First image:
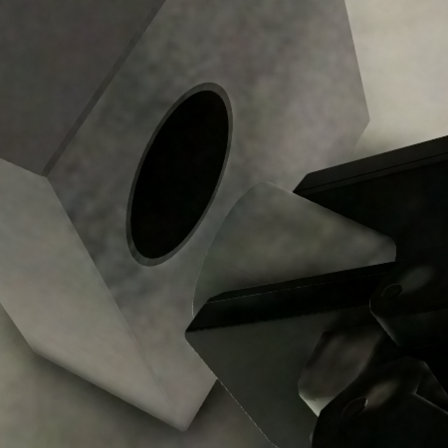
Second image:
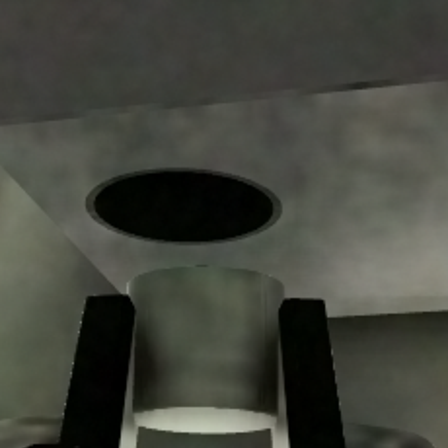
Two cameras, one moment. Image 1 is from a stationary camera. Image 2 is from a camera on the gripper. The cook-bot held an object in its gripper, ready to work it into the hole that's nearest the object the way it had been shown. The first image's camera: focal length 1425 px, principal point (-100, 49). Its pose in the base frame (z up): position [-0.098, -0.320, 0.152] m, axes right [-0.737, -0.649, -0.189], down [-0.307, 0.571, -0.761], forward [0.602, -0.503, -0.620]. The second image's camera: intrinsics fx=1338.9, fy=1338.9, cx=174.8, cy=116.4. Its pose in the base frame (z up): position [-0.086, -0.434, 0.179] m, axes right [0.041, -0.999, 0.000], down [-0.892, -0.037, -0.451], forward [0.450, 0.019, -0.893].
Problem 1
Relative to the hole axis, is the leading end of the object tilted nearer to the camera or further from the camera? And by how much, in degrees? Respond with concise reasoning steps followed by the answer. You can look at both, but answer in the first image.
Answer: If it were straight, the object would be seen about 69° from end-on
It's seen about 72° from end-on
Its rear end leans 72 - 69 = 3° further from the camera, so its leading end points nearer to the camera
So: nearer, 3 degrees

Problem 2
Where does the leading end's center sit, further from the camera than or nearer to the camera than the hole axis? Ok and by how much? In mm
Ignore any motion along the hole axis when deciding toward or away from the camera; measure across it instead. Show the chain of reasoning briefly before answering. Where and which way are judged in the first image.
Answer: The first image: leading end at (234, 254), hole at (181, 175)
The second image: leading end at (205, 287), hole at (183, 208)
Let g be the gap along the axis, d the offset away from the first image's camera, and s the offset downward in the first image
s ≈ 7.2 mm
In the first image it looks 10.9 mm out along the axis: 0.91 g + 0.41 d - 0.01 s = 10.9
In the second image it looks 3.6 mm across the axis (right is positive): 0.62 d - 0.79 s = 3.6
Solving: g = 5.3 mm, d = 15.0 mm
So: further, 15.0 mm

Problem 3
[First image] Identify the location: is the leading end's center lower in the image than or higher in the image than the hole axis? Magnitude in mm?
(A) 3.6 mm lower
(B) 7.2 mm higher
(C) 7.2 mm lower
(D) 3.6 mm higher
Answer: C

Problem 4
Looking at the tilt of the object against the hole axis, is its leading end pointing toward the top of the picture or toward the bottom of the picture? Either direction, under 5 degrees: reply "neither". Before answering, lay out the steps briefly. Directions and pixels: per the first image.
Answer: Leading end at (234, 254)
10 mm back along its center line: (298, 285)
If it were straight, that would be at (298, 282)
The difference has a component of 2.9 px toward the bottom of the picture
At about 7.28 px/mm, that's 2.9 / 7.28 = 0.4 mm
Its rear end leans asin(0.4 / 10) = 2° that way, so its leading end points toward the top of the picture
So: neither
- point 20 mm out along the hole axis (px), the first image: (317, 230)
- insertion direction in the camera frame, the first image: [-0.74, -0.30, 0.60]
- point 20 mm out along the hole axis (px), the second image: (179, 353)
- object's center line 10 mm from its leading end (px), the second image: (204, 356)
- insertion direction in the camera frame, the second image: [0.03, -0.89, 0.45]
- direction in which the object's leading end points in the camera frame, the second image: [0.02, -0.92, 0.38]
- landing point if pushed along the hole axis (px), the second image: (206, 253)
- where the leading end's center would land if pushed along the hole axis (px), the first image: (202, 240)
